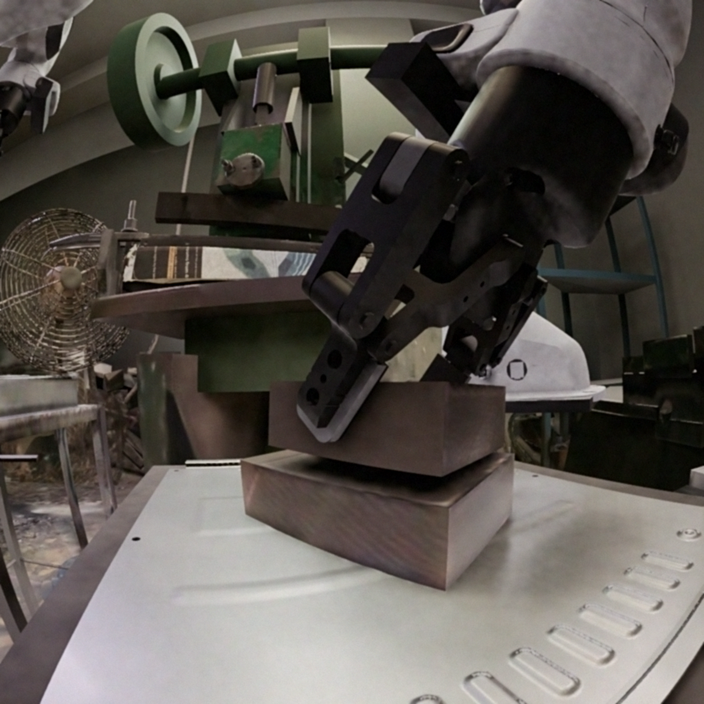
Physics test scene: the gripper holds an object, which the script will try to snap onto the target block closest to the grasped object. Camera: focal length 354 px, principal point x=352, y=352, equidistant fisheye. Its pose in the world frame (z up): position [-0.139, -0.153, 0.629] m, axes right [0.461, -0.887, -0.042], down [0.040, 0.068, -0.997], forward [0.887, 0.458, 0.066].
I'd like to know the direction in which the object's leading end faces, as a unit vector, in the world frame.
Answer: [-0.07, 0.04, -1.00]
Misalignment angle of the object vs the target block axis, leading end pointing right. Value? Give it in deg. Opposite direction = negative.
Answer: -4
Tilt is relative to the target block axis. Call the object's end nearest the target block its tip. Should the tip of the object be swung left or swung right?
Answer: It should be swung right.
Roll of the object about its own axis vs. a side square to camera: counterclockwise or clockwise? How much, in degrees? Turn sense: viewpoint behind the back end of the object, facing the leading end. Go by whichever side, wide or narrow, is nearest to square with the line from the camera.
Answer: clockwise, 34 degrees
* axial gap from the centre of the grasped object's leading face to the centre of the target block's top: 6.4 mm
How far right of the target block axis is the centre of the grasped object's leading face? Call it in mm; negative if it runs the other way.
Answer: +6.8
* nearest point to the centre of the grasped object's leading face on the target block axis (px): x=371, y=448
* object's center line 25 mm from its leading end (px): x=388, y=395
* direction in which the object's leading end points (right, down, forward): [-0.03, 0.99, -0.11]
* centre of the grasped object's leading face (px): x=386, y=448
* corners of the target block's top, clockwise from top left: x=236, y=458, x=337, y=438, x=516, y=452, x=449, y=509
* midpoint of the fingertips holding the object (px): x=374, y=424
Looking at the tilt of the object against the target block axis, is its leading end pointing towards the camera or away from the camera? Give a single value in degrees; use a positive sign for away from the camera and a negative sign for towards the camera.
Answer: -3
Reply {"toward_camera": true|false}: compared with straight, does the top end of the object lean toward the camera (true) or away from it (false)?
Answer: {"toward_camera": false}
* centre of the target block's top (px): x=372, y=461
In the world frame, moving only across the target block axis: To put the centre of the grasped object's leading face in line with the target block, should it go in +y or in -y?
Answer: +y
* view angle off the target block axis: 76 degrees
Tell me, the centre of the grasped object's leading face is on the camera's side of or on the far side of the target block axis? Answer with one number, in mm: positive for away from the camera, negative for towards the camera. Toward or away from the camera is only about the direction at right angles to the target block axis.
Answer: -2.4
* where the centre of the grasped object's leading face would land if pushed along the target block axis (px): x=386, y=461
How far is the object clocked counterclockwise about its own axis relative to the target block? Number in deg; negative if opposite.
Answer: +1
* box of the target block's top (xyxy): [236, 438, 516, 509]
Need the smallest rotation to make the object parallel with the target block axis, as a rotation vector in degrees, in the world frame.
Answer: [-2, -4, 0]
